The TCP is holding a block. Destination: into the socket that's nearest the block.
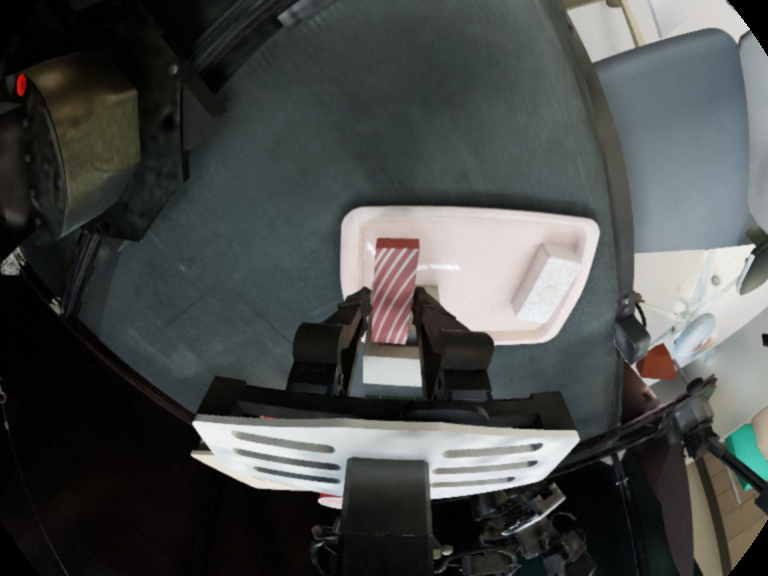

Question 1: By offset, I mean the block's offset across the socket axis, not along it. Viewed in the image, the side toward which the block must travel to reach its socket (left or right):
Right
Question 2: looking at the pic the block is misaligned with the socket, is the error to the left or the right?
to the left
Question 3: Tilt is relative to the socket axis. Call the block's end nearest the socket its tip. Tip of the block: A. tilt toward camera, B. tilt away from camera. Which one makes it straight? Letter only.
B
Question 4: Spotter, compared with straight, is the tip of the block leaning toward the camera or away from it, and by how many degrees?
Toward the camera, 2°
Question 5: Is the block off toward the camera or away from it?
toward
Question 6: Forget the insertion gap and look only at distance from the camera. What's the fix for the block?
Move it away from the camera.
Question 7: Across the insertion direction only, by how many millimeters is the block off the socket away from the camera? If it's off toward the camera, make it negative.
-2.5 mm
